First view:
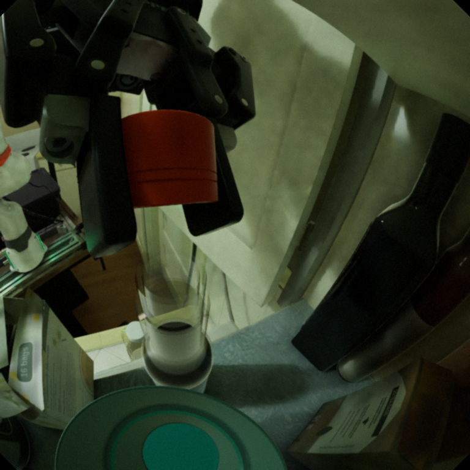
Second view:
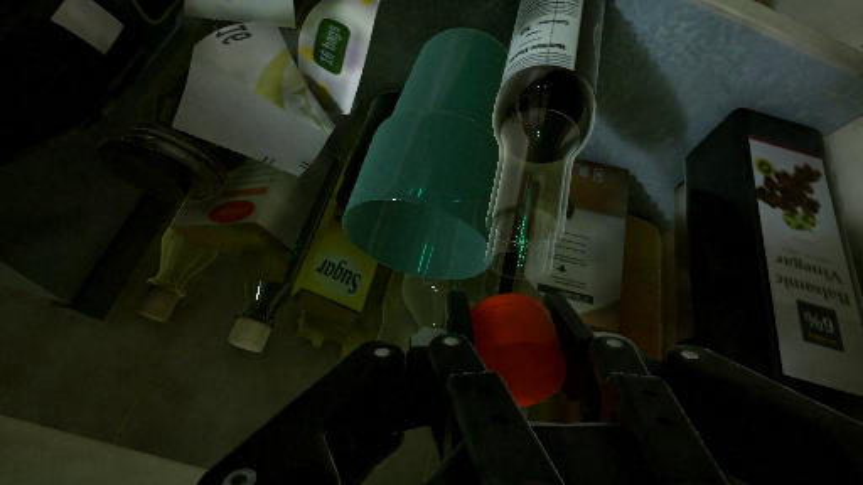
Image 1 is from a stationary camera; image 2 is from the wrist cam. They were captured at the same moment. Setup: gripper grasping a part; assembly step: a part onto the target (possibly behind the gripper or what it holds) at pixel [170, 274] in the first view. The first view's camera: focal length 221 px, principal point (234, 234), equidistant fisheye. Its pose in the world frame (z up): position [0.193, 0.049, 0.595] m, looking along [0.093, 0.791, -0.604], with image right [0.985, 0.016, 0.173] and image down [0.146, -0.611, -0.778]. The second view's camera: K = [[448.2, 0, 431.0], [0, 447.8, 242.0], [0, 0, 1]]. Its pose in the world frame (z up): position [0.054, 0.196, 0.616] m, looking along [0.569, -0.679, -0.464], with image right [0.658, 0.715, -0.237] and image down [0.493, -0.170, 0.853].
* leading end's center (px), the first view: (163, 205)
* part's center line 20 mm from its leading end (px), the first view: (160, 138)
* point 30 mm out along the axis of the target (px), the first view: (169, 199)
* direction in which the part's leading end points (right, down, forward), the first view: [0.05, 0.99, 0.15]
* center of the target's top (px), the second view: (517, 265)
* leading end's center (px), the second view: (506, 327)
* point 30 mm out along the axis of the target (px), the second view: (505, 338)
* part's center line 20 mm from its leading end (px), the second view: (516, 371)
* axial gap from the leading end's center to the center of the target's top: 26.7 mm
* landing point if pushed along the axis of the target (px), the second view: (518, 261)
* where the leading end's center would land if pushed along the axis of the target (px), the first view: (165, 269)
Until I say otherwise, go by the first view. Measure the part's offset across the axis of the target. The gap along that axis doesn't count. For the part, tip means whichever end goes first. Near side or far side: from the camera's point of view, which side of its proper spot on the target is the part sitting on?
Far side
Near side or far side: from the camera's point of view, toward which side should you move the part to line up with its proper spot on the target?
Near side
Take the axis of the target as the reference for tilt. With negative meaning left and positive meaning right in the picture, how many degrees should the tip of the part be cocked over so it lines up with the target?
-4°
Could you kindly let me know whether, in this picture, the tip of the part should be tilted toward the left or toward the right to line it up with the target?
The tip should be tilted toward the left.
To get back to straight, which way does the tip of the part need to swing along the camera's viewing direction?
Away from the camera
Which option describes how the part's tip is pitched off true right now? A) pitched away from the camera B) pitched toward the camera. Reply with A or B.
B
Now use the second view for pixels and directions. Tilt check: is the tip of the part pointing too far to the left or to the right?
left
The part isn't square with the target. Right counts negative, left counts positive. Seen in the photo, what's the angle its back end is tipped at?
-15°
